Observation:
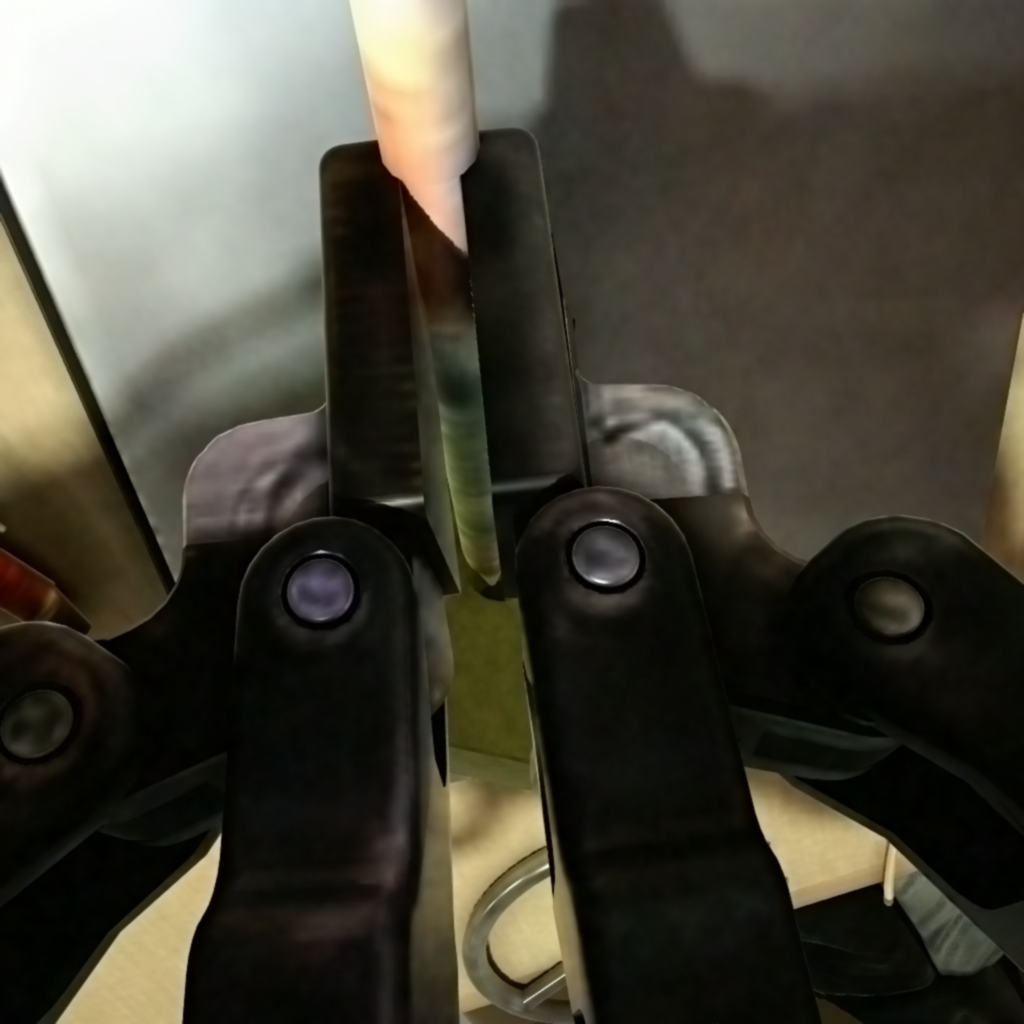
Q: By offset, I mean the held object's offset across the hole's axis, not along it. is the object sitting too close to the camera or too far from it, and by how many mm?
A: too close to the camera, 3.0 mm
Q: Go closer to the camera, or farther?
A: Farther.
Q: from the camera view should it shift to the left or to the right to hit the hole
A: to the right
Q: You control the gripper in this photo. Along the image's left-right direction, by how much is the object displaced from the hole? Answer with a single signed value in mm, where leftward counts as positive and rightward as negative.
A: +2.1 mm
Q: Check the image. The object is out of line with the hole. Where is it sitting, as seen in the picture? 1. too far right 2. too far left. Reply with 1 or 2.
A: 2
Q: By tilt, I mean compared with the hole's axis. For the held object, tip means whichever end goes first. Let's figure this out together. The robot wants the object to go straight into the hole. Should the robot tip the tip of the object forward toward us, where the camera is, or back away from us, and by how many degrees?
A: Back away from us, 3 degrees.
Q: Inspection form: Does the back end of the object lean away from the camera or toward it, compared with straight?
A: The back end leans 3° away from the camera.
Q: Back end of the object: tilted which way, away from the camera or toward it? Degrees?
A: Away from the camera, 3°
